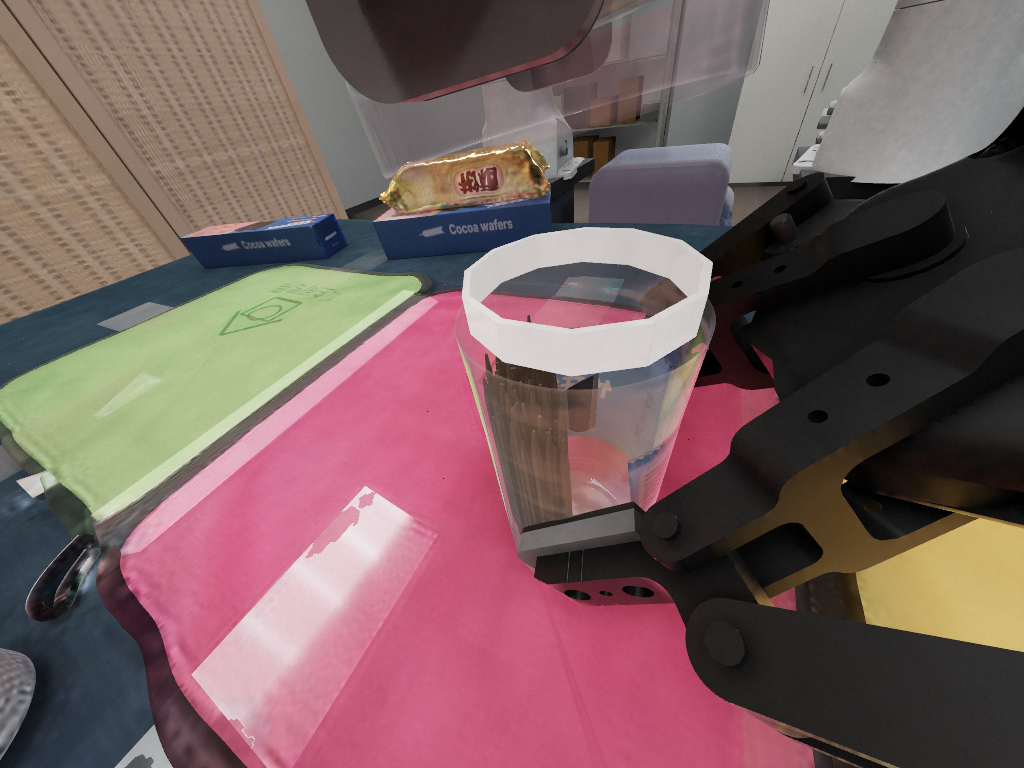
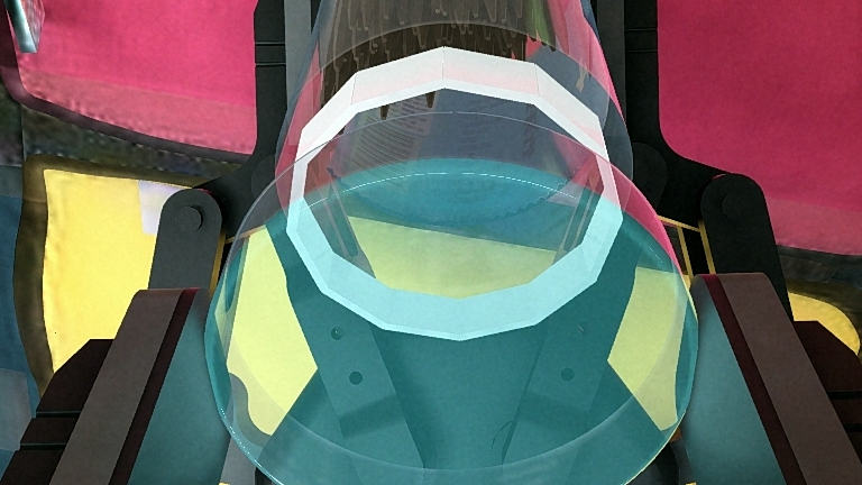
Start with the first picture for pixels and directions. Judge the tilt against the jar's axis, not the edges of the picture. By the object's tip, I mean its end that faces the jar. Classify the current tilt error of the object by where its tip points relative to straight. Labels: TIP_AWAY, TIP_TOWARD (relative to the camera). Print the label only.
TIP_TOWARD
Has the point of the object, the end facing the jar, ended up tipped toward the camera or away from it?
Toward the camera
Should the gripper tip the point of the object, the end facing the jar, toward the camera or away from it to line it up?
Away from it
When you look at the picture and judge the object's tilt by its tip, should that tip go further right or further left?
The tip should go further left.
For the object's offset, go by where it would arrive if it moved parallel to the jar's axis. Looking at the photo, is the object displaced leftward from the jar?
Yes
